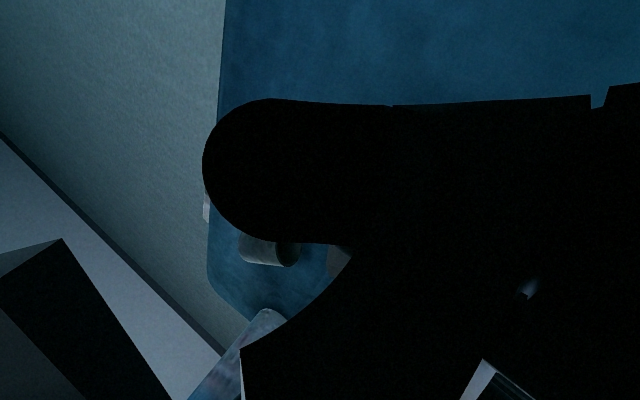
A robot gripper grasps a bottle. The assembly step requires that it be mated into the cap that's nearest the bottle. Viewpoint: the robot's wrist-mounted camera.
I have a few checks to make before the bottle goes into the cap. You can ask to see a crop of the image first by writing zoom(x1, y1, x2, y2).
zoom(260, 200, 370, 310)
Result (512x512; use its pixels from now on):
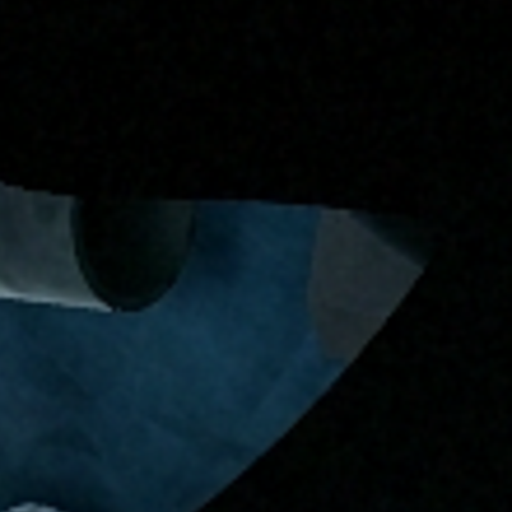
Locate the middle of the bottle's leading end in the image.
(353, 259)
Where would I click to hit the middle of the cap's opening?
(141, 206)
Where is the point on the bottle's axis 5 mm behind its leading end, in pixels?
(392, 267)
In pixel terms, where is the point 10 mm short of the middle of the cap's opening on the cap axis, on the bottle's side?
(202, 209)
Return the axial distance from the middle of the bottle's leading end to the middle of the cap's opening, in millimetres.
32.0 mm
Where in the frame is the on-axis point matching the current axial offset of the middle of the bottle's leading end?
(356, 217)
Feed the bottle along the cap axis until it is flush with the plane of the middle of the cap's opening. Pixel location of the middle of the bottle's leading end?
(136, 242)
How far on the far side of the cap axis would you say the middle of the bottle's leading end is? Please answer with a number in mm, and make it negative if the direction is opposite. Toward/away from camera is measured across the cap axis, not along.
-0.3
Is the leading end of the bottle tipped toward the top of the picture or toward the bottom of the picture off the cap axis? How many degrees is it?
Up, 7.4°
